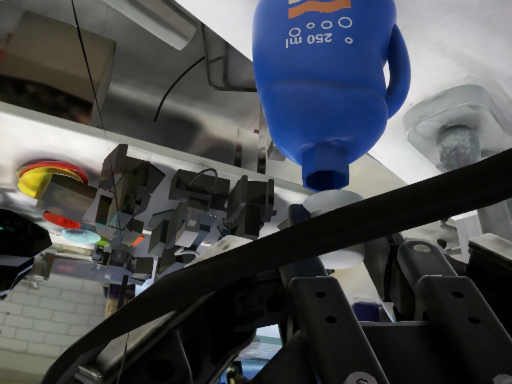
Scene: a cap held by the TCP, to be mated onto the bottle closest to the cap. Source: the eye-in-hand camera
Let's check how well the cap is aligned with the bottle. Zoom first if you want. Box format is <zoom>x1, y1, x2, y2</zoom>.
<zoom>260, 160, 410, 310</zoom>
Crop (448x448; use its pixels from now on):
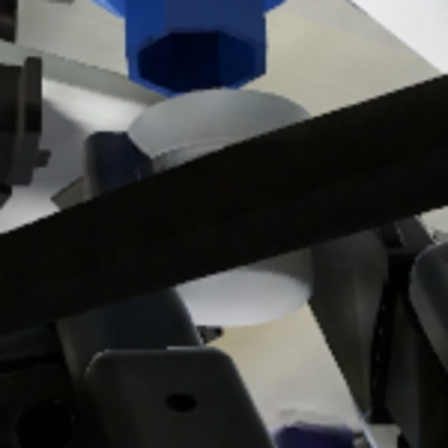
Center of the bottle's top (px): [196, 63]
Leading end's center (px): [219, 134]
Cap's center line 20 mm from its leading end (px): [233, 275]
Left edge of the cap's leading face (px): [124, 141]
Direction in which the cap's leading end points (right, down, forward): [0.01, -0.86, 0.51]
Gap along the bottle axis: 10 mm
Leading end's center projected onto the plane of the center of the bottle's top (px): [216, 69]
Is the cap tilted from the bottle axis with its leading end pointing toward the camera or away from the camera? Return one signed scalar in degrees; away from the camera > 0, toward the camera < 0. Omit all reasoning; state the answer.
1
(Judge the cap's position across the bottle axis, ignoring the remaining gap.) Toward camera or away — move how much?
2 mm toward the camera.
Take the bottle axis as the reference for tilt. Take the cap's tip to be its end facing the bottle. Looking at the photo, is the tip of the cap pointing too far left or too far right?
It's pointing too far left.
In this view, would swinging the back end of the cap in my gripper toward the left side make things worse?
No
